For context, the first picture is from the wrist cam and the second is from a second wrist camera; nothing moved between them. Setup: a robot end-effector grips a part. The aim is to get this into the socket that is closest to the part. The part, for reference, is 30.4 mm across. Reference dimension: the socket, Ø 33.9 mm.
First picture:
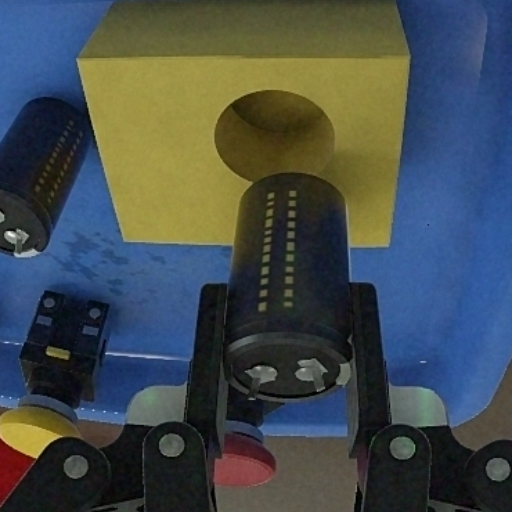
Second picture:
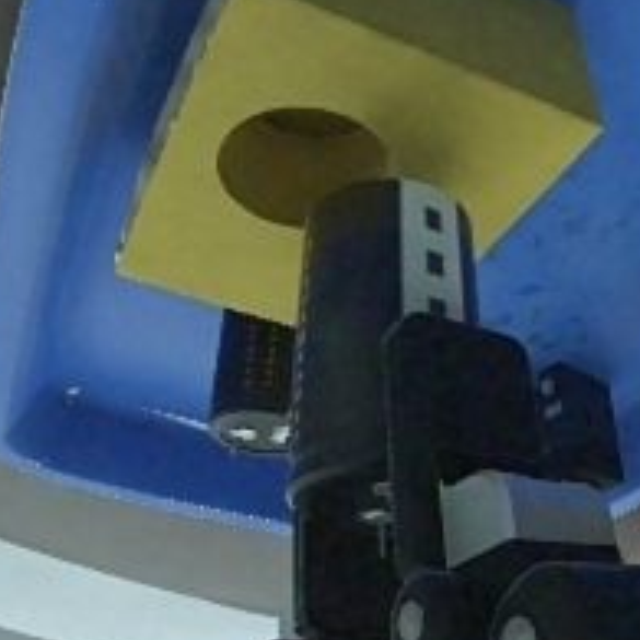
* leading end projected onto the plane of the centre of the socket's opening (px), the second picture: (388, 181)
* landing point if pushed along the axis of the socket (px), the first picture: (294, 182)
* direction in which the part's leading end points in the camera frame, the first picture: [0.05, -0.59, 0.81]
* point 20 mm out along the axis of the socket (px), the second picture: (296, 257)
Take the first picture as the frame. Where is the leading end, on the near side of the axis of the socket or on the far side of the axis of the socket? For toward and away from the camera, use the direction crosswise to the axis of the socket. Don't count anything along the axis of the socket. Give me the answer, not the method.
far side
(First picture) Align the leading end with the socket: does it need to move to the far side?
no
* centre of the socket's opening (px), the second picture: (304, 172)
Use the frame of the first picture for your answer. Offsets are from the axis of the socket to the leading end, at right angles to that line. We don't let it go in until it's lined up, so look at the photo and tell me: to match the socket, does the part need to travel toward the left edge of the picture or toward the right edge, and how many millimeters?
Toward the left edge, 6.5 mm
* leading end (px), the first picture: (293, 211)
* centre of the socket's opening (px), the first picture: (274, 141)
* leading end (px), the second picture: (388, 231)
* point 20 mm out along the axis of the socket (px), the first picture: (270, 189)
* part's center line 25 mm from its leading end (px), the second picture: (388, 350)
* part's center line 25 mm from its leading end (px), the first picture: (290, 280)
